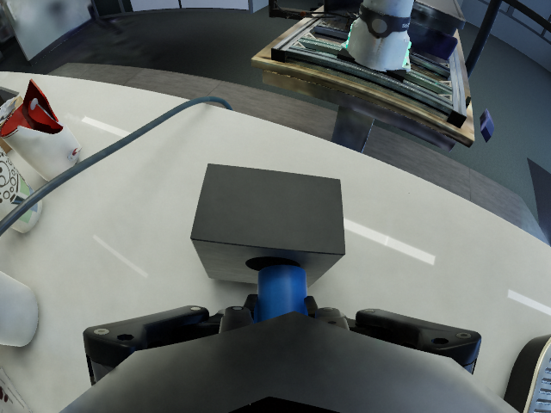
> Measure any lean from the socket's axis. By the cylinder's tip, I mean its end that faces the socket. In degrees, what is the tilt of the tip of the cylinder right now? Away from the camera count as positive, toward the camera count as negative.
+6°
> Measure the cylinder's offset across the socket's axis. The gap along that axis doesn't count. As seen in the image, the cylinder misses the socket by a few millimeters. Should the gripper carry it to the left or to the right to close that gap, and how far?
To the left, 6 mm
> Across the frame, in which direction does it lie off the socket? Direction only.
right
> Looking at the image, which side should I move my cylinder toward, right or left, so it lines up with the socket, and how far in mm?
Left, 6 mm
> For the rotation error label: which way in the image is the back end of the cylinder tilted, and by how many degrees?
Right, 3°
